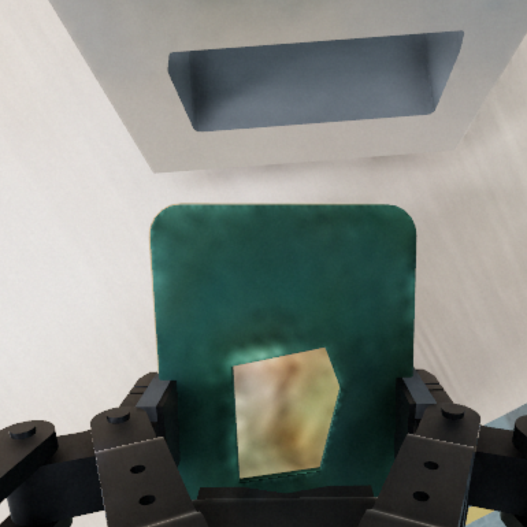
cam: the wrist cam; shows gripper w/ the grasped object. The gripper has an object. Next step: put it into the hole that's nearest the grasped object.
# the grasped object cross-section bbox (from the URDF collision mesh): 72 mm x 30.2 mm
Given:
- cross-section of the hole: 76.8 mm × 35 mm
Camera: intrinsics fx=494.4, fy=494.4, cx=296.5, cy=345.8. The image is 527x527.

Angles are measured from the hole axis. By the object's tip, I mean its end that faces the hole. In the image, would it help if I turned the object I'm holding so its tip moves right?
No
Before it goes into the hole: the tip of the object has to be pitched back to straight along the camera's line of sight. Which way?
Away from the lens
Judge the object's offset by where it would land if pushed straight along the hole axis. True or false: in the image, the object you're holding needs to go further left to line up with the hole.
False
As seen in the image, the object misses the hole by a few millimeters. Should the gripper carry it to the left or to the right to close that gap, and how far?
To the right, 12 mm
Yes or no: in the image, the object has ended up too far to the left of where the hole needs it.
Yes
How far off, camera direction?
5 mm too far from the camera.
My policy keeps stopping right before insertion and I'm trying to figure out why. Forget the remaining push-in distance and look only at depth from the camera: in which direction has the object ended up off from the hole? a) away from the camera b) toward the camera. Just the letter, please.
a
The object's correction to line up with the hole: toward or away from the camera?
Toward
